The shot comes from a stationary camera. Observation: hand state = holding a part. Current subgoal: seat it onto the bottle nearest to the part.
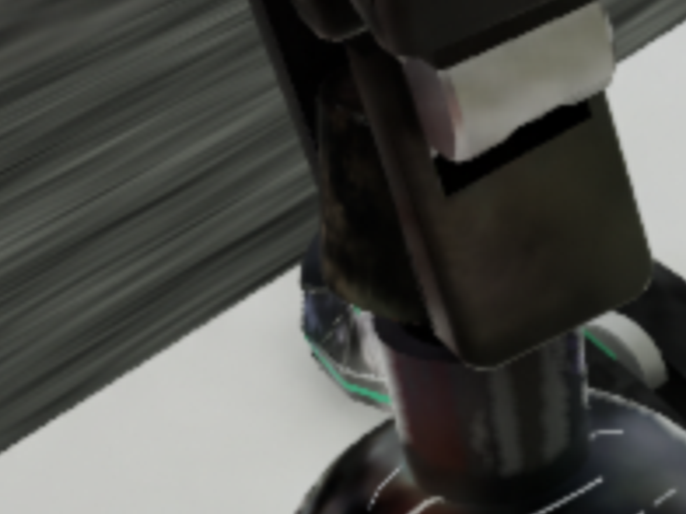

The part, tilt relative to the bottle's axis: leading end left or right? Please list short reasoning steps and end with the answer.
Leading end at (450, 271)
10 mm back along its center line: (451, 182)
If it were straight, that would be at (437, 185)
The difference has a component of 14.2 px right
At about 9.86 px/mm, that's 14.2 / 9.86 = 1.4 mm
Its rear end leans asin(1.4 / 10) = 8° that way, so its leading end points left
So: left
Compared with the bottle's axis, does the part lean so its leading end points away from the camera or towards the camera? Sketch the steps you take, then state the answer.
Leading end at (450, 271)
10 mm back along its center line: (451, 182)
If it were straight, that would be at (437, 185)
The difference has a component of 2.5 px away from the camera
At about 4.2 px/mm, that's 2.5 / 4.2 = 0.6 mm
Its rear end leans asin(0.6 / 10) = 3° that way, so its leading end points towards the camera
So: towards
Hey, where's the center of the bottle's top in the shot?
(476, 307)
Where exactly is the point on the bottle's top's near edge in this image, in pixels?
(484, 360)
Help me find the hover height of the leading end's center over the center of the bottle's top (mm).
5.5 mm
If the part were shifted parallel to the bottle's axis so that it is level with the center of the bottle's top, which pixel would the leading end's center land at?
(457, 317)
